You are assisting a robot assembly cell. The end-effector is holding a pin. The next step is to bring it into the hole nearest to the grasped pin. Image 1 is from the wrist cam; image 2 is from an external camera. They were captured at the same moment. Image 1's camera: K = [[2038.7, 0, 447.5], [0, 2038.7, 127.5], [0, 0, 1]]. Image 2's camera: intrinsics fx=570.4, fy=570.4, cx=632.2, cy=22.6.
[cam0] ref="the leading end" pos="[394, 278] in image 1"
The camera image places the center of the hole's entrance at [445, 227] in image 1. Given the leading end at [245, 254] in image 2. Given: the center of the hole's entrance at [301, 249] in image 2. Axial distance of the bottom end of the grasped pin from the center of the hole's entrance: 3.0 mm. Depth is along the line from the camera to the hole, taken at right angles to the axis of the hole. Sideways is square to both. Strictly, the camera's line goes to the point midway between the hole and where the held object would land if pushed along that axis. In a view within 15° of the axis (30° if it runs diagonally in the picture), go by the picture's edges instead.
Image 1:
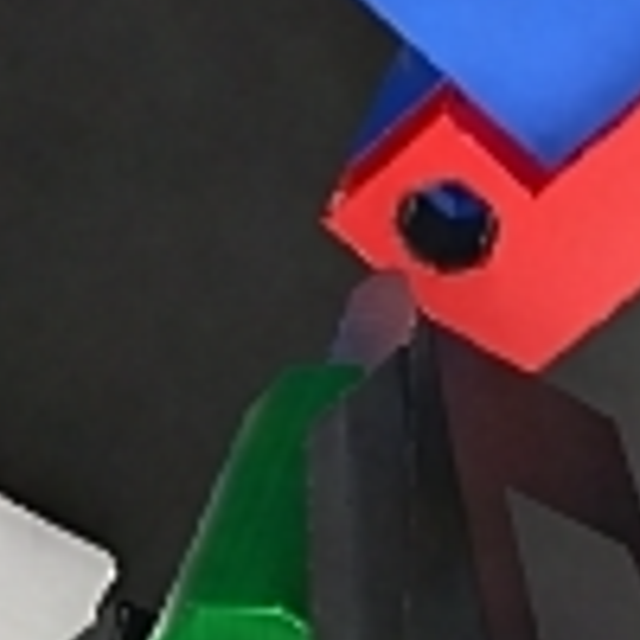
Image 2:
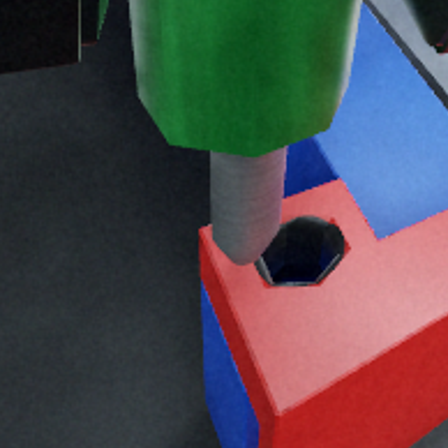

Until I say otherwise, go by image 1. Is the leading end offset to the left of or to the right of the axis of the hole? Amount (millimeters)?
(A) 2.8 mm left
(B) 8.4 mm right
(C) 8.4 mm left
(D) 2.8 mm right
A
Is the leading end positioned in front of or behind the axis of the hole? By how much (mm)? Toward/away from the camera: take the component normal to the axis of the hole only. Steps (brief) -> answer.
Image 1: leading end at [394, 278], hole at [445, 227]
Image 2: leading end at [245, 254], hole at [301, 249]
Let g be the gap along the axis, d the offset away from image 1's camera, and s the offset to the right in image 1
s ≈ -2.8 mm
In image 1 it looks 5.7 mm out along the axis: 0.51 g + 0.86 d + 0.01 s = 5.7
In image 2 it looks -0.1 mm out along the axis: 0.55 g - 0.66 d - 0.52 s = -0.1
Solving: g = 3.0 mm, d = 4.9 mm
Answer: 4.9 mm behind
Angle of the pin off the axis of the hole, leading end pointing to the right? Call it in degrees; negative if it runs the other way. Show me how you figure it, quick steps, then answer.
Leading end at [394, 278]
30 mm back along its center line: [325, 480]
If it were straight, that would be at [321, 478]
The difference has a component of 4.0 px to the right
At about 13.15 px/mm, that's 4.0 / 13.15 = 0.3 mm
Its tail end leans asin(0.3 / 30) = 1° that way, so its leading end points to the left
Answer: -1
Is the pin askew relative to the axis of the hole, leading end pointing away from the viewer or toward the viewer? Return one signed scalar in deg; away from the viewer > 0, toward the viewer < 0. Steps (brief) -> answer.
Leading end at [394, 278]
30 mm back along its center line: [325, 480]
If it were straight, that would be at [321, 478]
The difference has a component of 1.0 px away from the viewer
At about 10.47 px/mm, that's 1.0 / 10.47 = 0.1 mm
Its tail end leans asin(0.1 / 30) = 0° that way
Answer: 0
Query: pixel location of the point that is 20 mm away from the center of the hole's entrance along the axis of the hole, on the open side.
[405, 348]
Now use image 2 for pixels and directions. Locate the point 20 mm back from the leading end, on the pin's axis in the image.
[251, 128]
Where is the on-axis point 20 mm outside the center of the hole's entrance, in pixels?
[314, 133]
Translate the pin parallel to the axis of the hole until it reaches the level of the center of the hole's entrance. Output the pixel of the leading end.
[245, 270]
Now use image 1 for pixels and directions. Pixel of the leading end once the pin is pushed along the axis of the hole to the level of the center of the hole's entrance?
[400, 261]
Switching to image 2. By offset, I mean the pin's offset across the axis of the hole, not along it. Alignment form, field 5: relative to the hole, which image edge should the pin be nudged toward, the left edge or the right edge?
Right edge
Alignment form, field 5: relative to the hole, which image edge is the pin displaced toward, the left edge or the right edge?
Left edge
